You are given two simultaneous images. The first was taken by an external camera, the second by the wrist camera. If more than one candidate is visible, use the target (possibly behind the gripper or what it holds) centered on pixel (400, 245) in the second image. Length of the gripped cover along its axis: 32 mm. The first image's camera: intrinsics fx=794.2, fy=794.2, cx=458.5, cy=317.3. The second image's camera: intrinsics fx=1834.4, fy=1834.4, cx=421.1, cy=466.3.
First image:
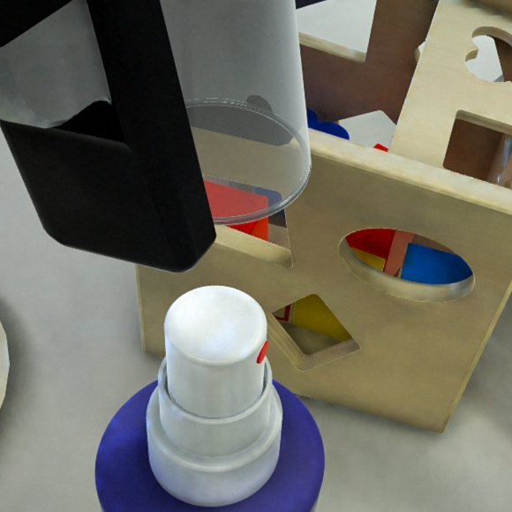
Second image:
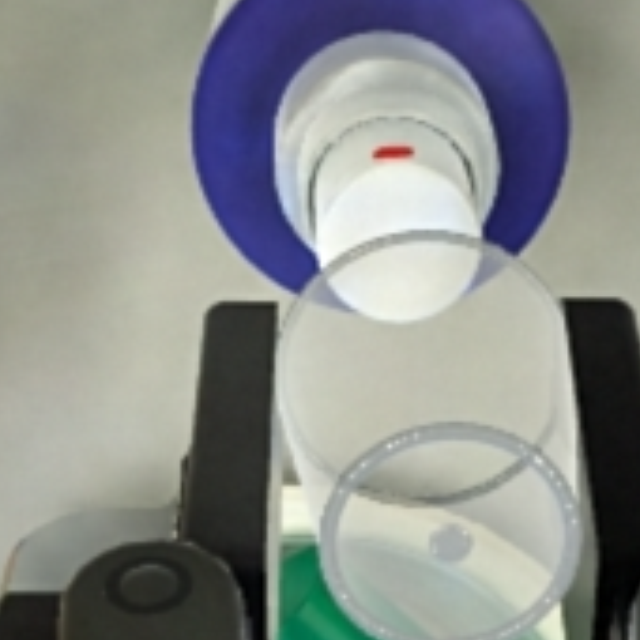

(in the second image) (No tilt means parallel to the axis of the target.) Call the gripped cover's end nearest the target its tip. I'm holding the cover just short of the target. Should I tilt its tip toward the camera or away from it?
Away from the camera.
